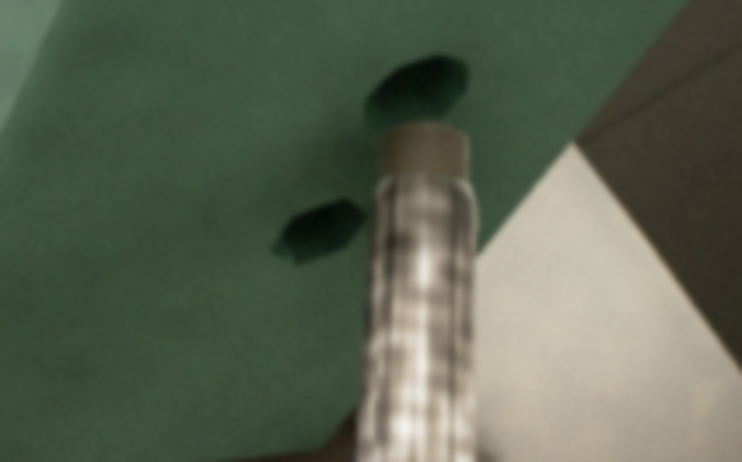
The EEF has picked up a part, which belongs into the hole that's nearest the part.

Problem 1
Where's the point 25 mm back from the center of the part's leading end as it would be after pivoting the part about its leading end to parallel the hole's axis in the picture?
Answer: (543, 344)
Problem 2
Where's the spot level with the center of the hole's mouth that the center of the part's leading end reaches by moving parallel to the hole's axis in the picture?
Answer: (411, 108)
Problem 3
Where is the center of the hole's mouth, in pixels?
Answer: (416, 96)
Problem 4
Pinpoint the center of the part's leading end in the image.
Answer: (424, 130)
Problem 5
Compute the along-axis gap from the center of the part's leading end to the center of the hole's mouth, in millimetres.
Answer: 2.9 mm
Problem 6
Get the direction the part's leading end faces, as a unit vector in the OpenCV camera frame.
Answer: [0.05, -0.93, 0.36]
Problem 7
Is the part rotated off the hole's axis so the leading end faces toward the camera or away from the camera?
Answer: toward
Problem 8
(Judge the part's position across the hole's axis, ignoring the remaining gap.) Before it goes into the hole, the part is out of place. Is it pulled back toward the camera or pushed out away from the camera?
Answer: Pushed out
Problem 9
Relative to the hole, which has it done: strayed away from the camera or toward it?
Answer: away
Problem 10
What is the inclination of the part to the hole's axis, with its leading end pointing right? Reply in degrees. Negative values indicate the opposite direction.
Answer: 28
